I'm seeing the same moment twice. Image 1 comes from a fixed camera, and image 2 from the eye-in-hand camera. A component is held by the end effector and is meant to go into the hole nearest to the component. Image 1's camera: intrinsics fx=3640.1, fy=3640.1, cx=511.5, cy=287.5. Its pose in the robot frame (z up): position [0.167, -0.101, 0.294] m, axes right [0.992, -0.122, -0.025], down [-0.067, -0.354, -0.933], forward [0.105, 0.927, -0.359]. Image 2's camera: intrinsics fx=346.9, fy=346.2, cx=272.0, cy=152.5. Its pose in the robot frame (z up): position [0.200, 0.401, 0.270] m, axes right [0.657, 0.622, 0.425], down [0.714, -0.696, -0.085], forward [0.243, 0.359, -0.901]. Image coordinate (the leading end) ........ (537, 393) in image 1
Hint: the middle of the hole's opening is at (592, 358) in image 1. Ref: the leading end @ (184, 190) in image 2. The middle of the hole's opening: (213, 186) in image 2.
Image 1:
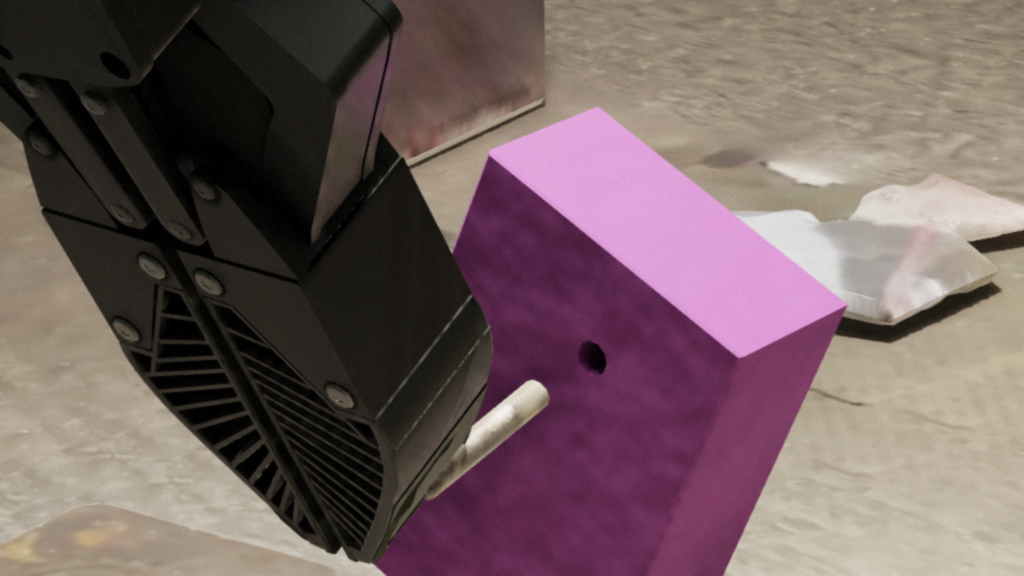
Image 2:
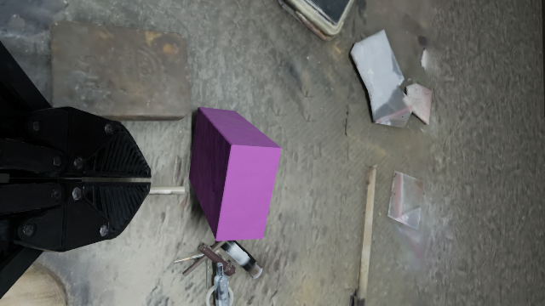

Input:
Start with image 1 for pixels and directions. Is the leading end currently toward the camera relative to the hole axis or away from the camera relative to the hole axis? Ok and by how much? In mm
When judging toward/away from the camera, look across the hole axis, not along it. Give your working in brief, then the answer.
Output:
Image 1: leading end at (537, 393), hole at (592, 358)
Image 2: leading end at (184, 190), hole at (213, 186)
Let g be the gap along the axis, d the offset away from image 1's camera, and s the offset downward in image 1
s ≈ 1.2 mm
In image 1 it looks 10.2 mm out along the axis: 0.7 g + 0.71 d = 10.2
In image 2 it looks 2.4 mm across the axis (down is positive): -0.84 d + 0.54 s = 2.4
Solving: g = 16.7 mm, d = -2.1 mm
Answer: Toward, 2.1 mm
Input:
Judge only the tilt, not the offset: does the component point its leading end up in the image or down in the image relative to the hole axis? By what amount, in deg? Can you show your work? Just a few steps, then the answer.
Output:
Leading end at (537, 393)
20 mm back along its center line: (458, 456)
If it were straight, that would be at (453, 433)
The difference has a component of 23.2 px down in the image
At about 6.49 px/mm, that's 23.2 / 6.49 = 3.6 mm
Its rear end leans asin(3.6 / 20) = 10° that way, so its leading end points up in the image
Answer: Up, 10°
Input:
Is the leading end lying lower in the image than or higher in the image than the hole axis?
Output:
Lower
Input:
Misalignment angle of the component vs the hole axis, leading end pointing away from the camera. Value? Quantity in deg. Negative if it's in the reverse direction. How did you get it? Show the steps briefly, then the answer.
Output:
If it were straight, the component would be seen about 46° from end-on
It's seen about 52° from end-on
Its rear end leans 52 - 46 = 6° away from the camera, so its leading end points toward the camera
Answer: -6
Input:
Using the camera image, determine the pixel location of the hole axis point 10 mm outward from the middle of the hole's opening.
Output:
(552, 377)
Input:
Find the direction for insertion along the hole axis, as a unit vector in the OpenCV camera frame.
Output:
[0.65, -0.29, 0.70]
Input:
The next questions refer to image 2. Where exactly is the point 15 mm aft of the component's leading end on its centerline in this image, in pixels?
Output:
(156, 190)
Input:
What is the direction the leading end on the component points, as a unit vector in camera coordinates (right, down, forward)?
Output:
[0.97, 0.02, 0.24]
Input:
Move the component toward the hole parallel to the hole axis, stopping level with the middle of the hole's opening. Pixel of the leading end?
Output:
(213, 190)
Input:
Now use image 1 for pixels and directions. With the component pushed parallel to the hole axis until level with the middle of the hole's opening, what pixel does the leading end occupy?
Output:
(603, 361)
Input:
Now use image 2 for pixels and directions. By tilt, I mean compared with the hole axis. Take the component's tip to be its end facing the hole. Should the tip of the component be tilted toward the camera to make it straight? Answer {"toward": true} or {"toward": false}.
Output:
{"toward": false}
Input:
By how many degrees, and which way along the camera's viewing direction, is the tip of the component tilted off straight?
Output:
11° toward the camera
